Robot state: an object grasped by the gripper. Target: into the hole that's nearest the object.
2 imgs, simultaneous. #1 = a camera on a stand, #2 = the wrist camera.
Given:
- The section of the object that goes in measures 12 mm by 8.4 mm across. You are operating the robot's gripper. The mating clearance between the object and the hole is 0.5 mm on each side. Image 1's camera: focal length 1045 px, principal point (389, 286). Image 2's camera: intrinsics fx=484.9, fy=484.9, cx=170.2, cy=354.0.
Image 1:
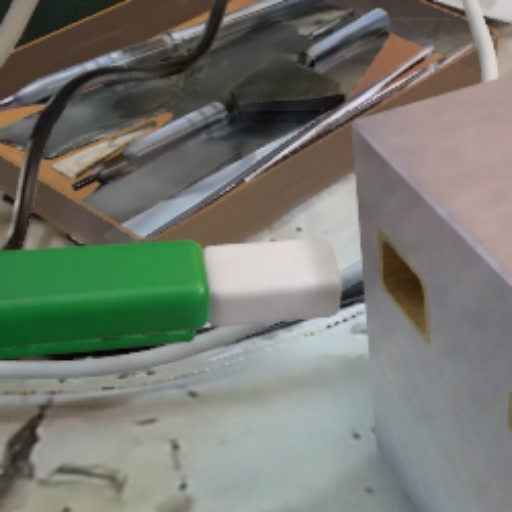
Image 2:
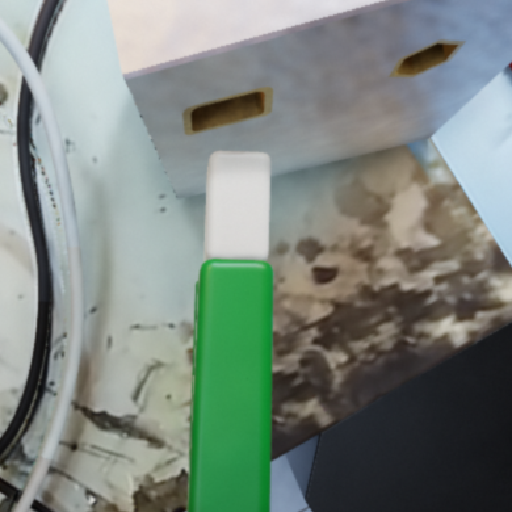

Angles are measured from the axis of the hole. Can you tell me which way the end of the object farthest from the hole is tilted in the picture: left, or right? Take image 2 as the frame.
Left
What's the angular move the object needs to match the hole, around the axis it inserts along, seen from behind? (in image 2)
7 degrees counterclockwise
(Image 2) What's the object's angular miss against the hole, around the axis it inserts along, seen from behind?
7 degrees clockwise
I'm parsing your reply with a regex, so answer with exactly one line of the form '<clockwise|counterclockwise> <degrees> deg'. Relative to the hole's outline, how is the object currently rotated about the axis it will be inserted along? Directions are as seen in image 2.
clockwise 7 deg
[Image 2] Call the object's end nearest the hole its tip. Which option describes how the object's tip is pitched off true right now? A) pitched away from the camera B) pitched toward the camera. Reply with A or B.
A
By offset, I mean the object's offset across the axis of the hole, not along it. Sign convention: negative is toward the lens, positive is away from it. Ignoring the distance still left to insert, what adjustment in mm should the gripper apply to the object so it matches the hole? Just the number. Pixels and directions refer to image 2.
5.3
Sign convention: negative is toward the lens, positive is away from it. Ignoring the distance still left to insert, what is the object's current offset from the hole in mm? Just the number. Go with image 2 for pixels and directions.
-5.3
